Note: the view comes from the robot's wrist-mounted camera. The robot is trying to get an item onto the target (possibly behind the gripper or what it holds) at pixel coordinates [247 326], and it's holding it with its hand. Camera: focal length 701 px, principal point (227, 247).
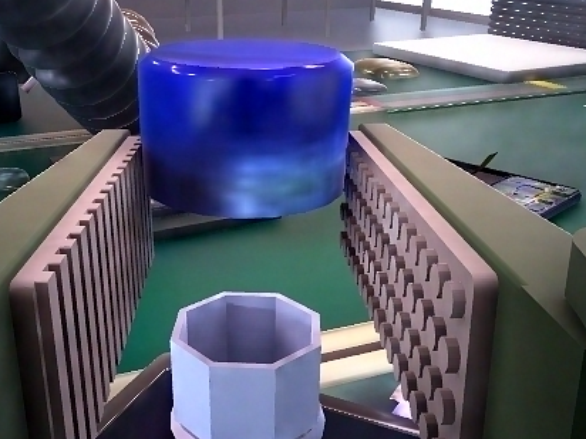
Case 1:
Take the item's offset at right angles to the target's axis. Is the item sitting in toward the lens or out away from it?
out
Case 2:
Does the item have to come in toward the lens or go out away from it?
in
